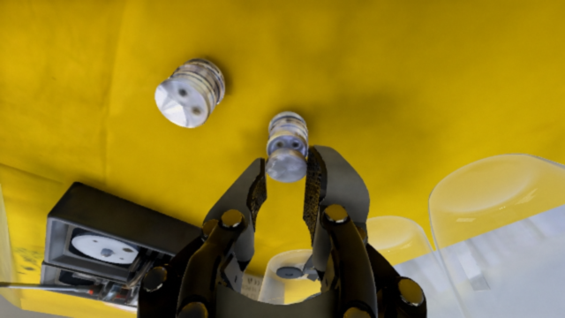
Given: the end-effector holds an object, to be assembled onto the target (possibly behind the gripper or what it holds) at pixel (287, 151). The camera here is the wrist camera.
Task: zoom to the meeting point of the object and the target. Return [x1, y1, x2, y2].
[240, 100, 340, 200]
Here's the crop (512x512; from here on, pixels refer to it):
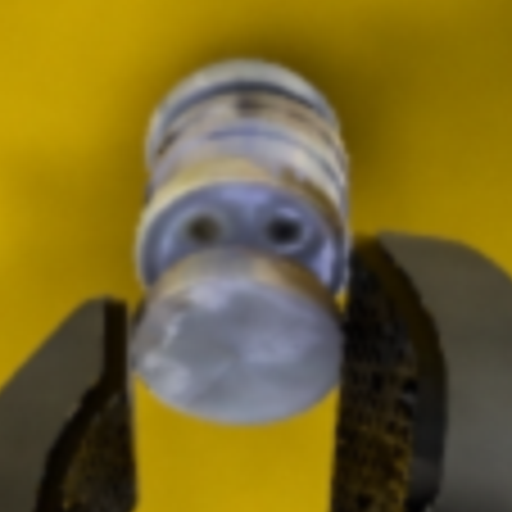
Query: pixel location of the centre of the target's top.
(242, 265)
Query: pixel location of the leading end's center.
(240, 318)
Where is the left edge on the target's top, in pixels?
(133, 263)
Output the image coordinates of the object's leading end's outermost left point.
(144, 315)
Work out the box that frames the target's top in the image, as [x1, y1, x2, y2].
[134, 177, 351, 343]
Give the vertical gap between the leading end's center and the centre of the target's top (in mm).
3 mm
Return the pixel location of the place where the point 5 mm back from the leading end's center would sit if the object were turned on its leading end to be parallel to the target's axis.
(240, 347)
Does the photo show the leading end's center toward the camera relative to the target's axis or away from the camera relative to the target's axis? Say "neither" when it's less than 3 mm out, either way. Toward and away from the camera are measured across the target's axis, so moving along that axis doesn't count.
Away
